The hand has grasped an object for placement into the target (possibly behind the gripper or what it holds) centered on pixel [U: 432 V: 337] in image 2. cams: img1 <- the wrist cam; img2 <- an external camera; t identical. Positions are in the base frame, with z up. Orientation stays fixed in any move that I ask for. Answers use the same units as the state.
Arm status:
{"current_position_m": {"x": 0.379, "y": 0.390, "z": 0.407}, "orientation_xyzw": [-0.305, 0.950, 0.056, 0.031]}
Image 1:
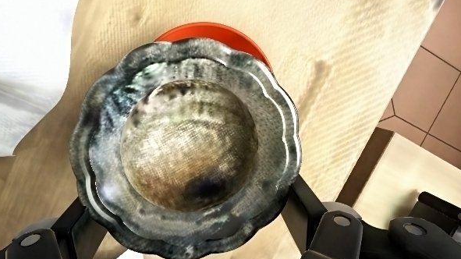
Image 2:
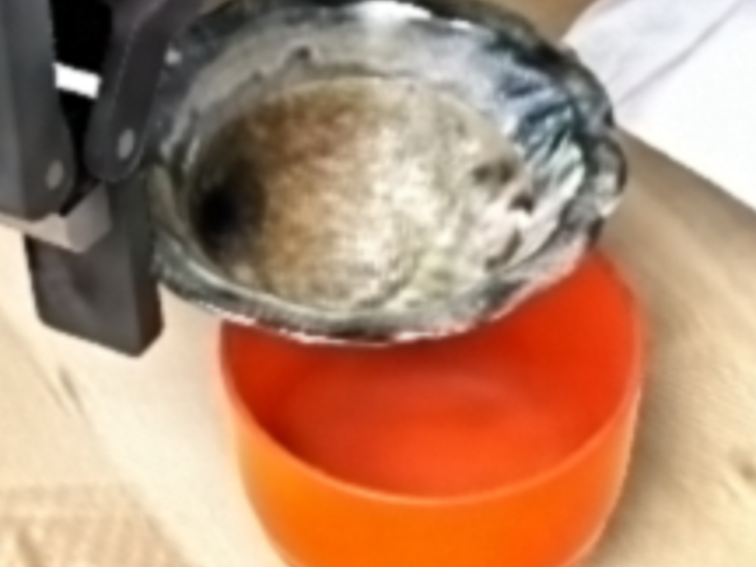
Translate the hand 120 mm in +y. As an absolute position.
{"x": 0.379, "y": 0.510, "z": 0.407}
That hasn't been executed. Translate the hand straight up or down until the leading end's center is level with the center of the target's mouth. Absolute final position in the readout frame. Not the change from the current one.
{"x": 0.379, "y": 0.390, "z": 0.406}
